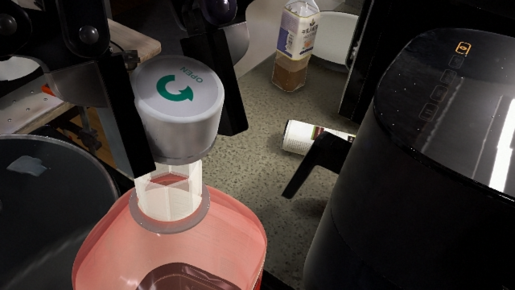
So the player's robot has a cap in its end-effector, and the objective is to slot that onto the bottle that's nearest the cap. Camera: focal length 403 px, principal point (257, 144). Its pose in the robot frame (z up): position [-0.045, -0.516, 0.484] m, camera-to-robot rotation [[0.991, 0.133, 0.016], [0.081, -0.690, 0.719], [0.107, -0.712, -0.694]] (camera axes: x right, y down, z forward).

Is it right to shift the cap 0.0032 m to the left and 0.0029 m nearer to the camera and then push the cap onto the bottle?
No. Swing the cap's rear end 5° to the left and 10° further from the camera, pivoting on its lower end. Then make that move, and guide it straight on.
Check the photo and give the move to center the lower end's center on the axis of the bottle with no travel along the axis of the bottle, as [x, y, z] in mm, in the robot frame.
[-2.3, -3.7, 0.0]
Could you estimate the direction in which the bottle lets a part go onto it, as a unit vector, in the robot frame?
[0.00, 0.00, -1.00]
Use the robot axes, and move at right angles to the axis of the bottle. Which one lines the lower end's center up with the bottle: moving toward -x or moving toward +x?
-x
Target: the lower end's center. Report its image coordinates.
(173, 129)
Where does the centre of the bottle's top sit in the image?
(166, 162)
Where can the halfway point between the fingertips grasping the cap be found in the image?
(184, 150)
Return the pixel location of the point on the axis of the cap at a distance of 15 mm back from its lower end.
(176, 102)
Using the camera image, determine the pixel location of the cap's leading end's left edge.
(127, 129)
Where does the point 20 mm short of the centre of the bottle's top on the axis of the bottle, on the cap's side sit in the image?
(163, 122)
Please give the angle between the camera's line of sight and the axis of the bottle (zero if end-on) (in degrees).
43
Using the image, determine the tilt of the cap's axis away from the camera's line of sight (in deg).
38
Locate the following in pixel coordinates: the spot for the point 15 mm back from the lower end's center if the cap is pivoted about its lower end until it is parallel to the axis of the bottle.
(171, 97)
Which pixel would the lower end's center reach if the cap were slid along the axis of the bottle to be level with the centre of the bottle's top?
(174, 156)
